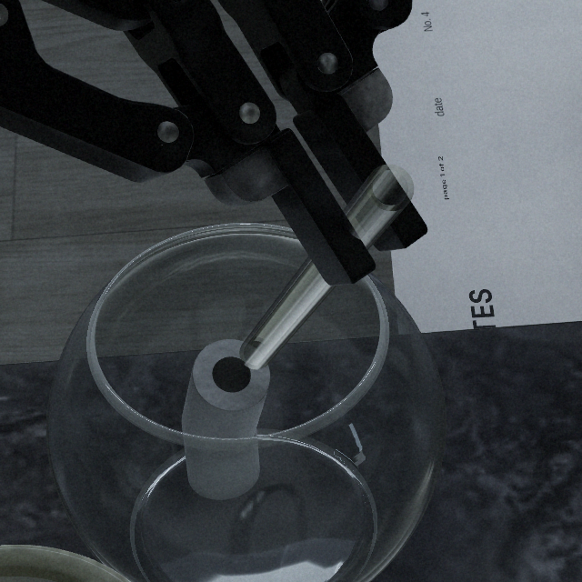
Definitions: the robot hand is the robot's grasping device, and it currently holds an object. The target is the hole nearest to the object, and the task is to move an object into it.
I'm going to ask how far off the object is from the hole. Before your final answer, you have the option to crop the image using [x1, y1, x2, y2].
[190, 280, 320, 410]
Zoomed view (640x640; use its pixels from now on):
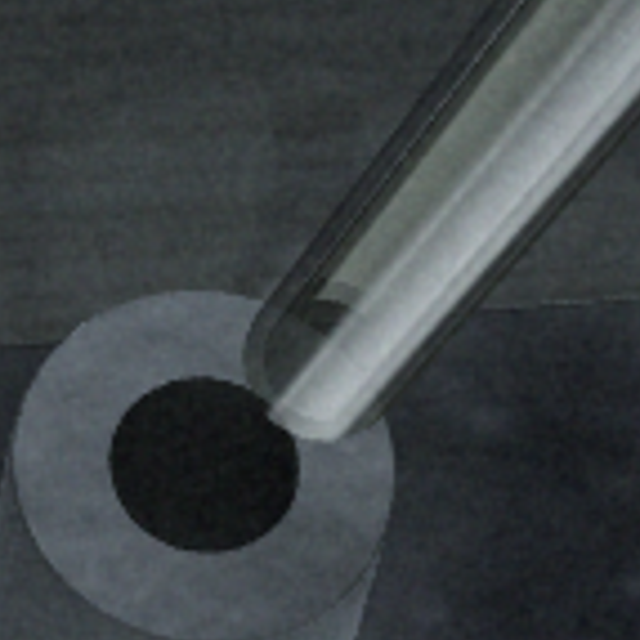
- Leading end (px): (323, 360)
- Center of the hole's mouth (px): (204, 464)
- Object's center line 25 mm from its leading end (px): (380, 291)
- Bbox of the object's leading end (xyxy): [242, 280, 404, 440]
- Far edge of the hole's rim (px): (227, 380)
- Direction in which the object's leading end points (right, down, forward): [-0.15, 0.20, 0.97]
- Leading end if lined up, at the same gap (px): (219, 408)
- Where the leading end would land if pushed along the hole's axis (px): (307, 417)

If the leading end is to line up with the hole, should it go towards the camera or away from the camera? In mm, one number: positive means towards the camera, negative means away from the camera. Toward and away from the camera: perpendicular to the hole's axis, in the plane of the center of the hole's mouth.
+5

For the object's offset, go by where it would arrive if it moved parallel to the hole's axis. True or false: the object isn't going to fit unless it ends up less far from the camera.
True

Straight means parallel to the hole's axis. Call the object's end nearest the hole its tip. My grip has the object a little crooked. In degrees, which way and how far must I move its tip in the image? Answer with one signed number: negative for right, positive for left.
-5°

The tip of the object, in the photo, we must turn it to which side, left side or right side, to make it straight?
right

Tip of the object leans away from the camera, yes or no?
Yes

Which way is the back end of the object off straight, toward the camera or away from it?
Toward the camera, by 13°.
